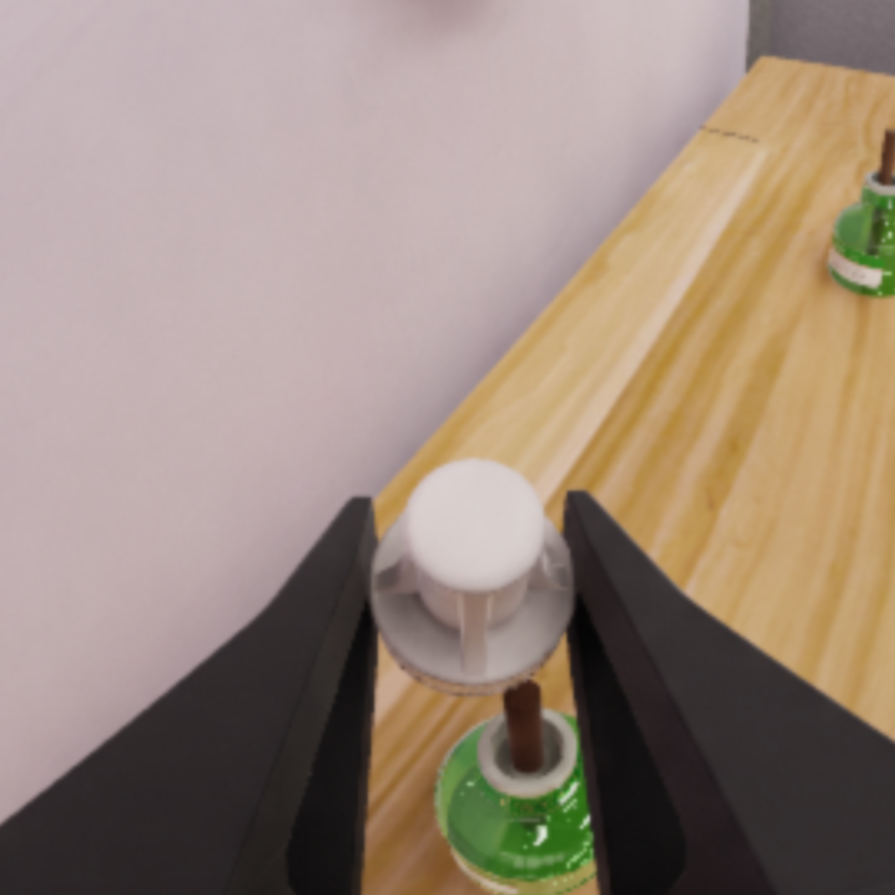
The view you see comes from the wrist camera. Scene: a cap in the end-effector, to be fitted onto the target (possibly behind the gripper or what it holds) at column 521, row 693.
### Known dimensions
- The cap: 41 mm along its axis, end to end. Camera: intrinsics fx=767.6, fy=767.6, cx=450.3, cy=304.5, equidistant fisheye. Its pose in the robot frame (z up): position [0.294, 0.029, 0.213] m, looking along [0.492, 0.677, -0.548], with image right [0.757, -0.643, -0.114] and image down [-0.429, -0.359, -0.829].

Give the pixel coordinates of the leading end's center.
(471, 602)

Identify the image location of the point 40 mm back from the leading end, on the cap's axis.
(474, 523)

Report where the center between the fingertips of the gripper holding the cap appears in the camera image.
(469, 524)

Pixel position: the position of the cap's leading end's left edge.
(375, 612)

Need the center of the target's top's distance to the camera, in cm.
14.6 cm

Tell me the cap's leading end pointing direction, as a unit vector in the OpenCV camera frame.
[0.02, 0.56, 0.83]

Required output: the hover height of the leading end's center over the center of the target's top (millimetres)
31 mm

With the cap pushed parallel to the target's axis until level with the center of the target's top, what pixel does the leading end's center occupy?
(487, 694)

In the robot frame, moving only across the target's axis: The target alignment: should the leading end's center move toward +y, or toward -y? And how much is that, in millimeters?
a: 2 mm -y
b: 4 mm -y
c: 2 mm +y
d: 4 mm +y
b

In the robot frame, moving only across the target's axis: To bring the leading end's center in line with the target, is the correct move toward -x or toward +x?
+x

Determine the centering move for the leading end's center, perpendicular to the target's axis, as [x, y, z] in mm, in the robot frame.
[4.5, -4.2, 0.0]

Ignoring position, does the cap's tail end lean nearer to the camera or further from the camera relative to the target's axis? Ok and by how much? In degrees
nearer, 22.6°

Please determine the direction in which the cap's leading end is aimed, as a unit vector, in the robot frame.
[0.18, 0.35, -0.92]

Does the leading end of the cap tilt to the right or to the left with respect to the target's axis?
left

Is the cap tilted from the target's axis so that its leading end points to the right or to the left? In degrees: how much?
left, 3.4°

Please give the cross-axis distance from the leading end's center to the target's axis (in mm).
6 mm
